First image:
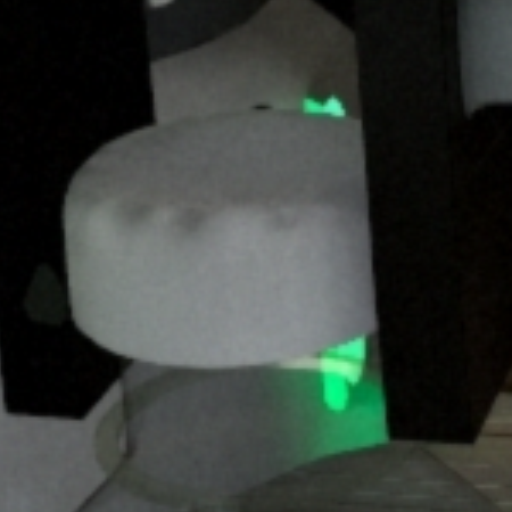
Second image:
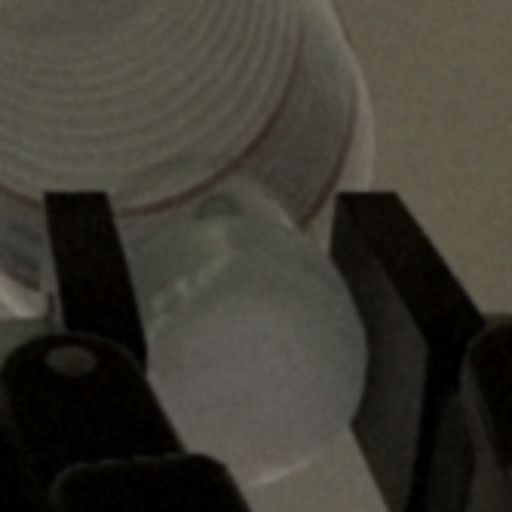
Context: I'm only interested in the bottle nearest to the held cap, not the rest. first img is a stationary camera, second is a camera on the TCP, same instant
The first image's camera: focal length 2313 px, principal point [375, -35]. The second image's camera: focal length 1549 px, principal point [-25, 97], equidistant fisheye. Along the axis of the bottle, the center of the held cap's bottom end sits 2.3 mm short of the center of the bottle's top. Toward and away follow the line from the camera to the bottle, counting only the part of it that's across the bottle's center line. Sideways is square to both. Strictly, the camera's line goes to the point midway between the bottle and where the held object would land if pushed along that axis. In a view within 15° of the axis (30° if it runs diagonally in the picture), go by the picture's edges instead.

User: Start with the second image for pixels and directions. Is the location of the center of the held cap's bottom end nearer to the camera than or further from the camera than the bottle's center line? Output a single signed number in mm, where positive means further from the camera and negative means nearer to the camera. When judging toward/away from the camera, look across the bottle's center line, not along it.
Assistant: +1.9
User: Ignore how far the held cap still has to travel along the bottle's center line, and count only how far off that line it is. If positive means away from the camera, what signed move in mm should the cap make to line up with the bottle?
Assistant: -1.9 mm
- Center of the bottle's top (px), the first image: [251, 310]
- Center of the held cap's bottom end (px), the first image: [247, 293]
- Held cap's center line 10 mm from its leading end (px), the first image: [236, 178]
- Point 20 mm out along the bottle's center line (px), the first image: [231, 80]
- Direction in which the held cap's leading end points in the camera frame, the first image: [0.07, 0.96, 0.26]
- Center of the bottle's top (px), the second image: [215, 307]
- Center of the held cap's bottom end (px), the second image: [221, 332]
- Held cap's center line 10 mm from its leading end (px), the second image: [238, 378]
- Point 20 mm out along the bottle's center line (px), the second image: [250, 402]
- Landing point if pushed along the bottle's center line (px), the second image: [218, 322]
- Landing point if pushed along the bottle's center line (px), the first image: [249, 320]
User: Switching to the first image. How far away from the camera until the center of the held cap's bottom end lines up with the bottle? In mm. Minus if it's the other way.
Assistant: +1.9
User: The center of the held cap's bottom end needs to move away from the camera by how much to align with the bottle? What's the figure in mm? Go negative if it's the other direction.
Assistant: +1.9
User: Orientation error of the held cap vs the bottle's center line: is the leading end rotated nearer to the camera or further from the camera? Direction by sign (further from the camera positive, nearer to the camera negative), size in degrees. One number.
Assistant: -1
